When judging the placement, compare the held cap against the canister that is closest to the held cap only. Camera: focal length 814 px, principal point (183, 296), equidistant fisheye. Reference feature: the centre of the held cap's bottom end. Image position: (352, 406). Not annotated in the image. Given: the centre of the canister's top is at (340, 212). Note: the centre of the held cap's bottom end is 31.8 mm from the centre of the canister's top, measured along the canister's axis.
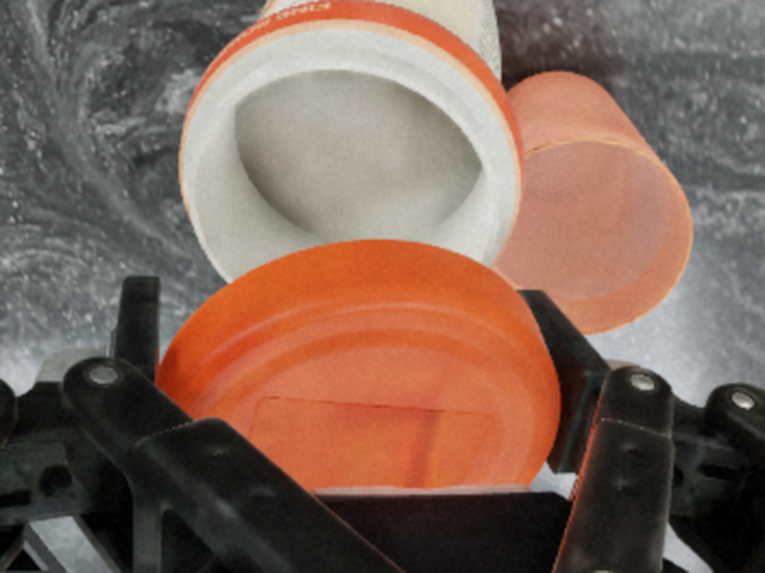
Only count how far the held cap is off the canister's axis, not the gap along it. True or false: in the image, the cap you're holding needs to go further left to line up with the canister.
True

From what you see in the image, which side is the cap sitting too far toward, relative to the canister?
The right

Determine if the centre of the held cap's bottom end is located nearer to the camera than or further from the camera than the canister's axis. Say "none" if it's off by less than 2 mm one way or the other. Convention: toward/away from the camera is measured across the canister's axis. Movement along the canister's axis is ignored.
further

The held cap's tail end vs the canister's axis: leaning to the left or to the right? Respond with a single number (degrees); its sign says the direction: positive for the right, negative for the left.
+16

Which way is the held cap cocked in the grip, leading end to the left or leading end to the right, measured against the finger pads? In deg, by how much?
0 deg
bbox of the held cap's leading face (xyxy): [152, 236, 543, 527]
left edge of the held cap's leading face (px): (150, 399)
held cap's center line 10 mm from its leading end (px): (360, 446)
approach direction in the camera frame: [0.28, -0.58, 0.77]
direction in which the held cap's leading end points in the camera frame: [0.01, -0.60, 0.80]
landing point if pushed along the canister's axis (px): (371, 305)
